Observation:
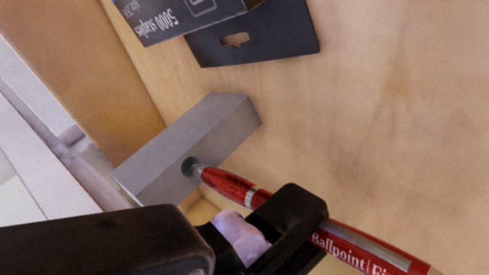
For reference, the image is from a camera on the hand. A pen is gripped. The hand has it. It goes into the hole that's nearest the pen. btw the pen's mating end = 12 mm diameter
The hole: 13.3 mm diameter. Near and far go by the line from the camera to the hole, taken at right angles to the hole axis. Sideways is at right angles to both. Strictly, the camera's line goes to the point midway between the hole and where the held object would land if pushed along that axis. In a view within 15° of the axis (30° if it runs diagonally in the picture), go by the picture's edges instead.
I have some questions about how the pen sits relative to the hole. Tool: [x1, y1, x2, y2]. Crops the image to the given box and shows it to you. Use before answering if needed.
[160, 90, 260, 190]
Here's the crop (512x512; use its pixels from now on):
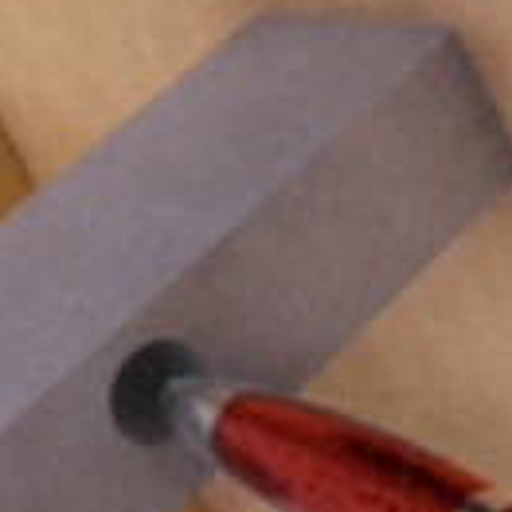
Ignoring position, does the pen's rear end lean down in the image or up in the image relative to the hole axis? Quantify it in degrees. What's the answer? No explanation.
0.4° down
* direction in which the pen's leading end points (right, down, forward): [-0.67, -0.20, 0.71]
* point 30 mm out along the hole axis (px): (301, 461)
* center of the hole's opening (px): (160, 392)
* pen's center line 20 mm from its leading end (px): (272, 443)
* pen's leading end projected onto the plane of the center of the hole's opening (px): (160, 388)
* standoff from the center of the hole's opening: 3 mm
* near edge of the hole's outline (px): (116, 372)
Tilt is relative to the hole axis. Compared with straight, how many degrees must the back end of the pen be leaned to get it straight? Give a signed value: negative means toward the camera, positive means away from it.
-3.8°
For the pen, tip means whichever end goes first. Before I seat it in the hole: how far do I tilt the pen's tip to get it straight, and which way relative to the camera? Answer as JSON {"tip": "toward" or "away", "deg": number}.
{"tip": "away", "deg": 3.8}
